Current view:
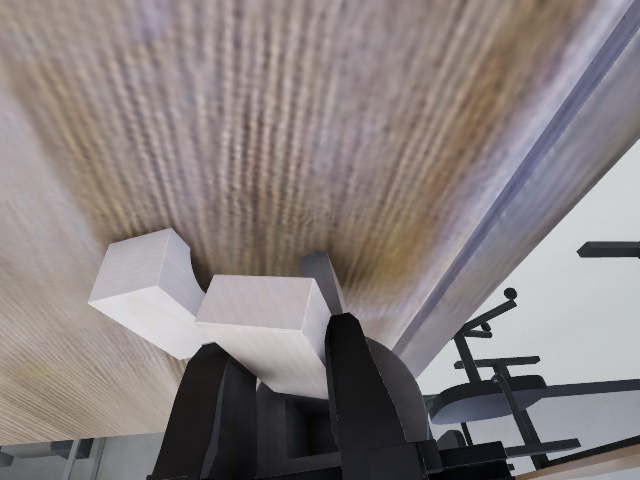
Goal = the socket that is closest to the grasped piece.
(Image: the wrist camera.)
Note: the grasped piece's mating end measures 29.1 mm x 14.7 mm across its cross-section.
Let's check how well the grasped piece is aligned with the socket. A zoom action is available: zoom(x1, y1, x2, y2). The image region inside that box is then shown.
zoom(170, 220, 420, 470)
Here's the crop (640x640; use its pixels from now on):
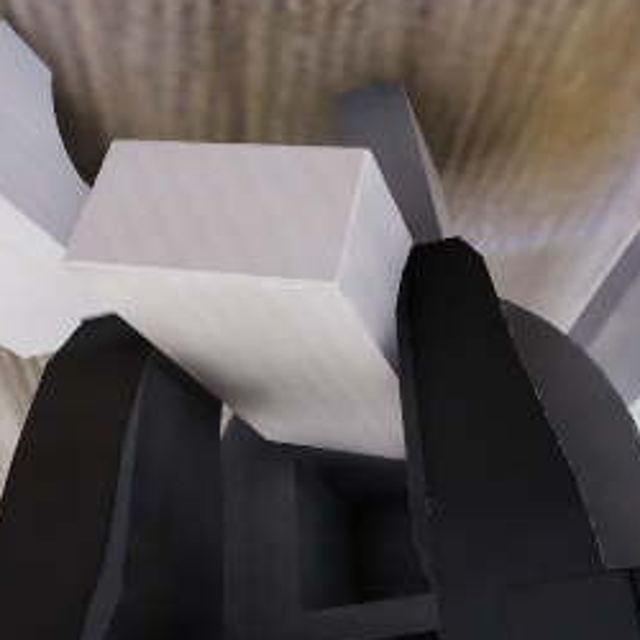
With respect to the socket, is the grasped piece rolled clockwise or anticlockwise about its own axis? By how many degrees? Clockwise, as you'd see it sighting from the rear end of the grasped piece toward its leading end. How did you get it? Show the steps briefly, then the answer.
Across its leading end, its midline runs from [358, 454] to [378, 352]
Matched to the socket, that would run from [373, 454] to [364, 352]
So it's rolled about 17° clockwise
So: Clockwise, 17°
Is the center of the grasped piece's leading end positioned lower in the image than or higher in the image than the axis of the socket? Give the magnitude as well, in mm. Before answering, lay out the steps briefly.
Leading end at [368, 401], socket at [416, 509]
Gap along the axis ≈ 2.0 mm
Pushed straight in, it lands at [372, 405]
Its miss has a component of 106.5 px toward the top of the picture
Scale that way ≈ 7.44 px/mm
Offset = 106.5 / 7.44 = 14.3 mm
So: Higher, 14.3 mm
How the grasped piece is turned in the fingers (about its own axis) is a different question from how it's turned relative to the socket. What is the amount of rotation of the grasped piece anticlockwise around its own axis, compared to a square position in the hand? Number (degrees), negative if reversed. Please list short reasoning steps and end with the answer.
Across its leading end, its midline runs from [358, 454] to [378, 352]
Square in the fingers, that would run from [373, 454] to [364, 352]
So it's rolled about 17° clockwise
So: -17
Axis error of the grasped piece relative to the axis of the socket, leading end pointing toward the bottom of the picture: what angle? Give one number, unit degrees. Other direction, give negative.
0
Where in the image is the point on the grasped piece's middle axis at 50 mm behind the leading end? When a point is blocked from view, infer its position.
[250, 251]
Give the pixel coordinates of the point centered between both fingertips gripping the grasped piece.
[298, 297]
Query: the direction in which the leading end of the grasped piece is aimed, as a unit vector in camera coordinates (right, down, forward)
[0.24, 0.61, 0.76]
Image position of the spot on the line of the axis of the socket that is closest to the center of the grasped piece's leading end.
[412, 506]
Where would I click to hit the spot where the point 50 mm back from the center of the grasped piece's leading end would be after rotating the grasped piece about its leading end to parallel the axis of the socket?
[248, 254]
